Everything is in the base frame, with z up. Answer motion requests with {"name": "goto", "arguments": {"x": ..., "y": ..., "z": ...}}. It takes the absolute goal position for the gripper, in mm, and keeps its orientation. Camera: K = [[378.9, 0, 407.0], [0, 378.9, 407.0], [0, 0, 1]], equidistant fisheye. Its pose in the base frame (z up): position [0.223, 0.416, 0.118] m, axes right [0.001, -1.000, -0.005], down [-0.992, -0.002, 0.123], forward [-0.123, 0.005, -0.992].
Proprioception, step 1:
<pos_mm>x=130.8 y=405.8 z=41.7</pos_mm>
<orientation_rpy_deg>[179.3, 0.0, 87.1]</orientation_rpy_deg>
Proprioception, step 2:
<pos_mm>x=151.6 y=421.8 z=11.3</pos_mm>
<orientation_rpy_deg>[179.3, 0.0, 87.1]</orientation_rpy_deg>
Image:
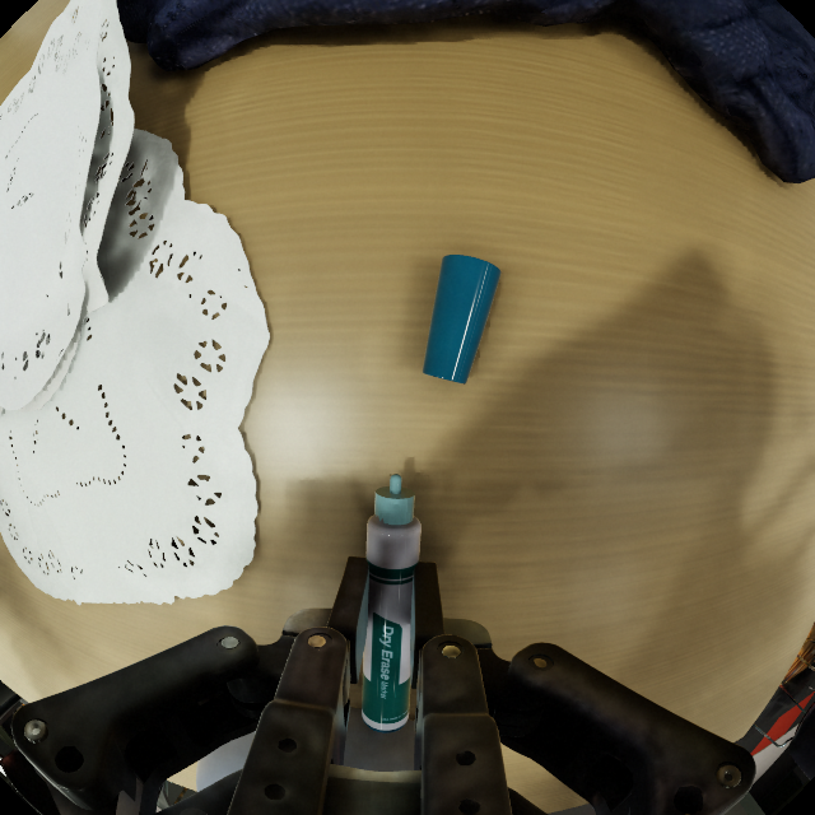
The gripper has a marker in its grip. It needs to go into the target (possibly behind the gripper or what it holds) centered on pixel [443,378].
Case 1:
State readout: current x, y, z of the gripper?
x=151.6 y=421.8 z=11.3
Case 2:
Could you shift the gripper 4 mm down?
{"name": "goto", "arguments": {"x": 151.6, "y": 421.8, "z": 7.3}}
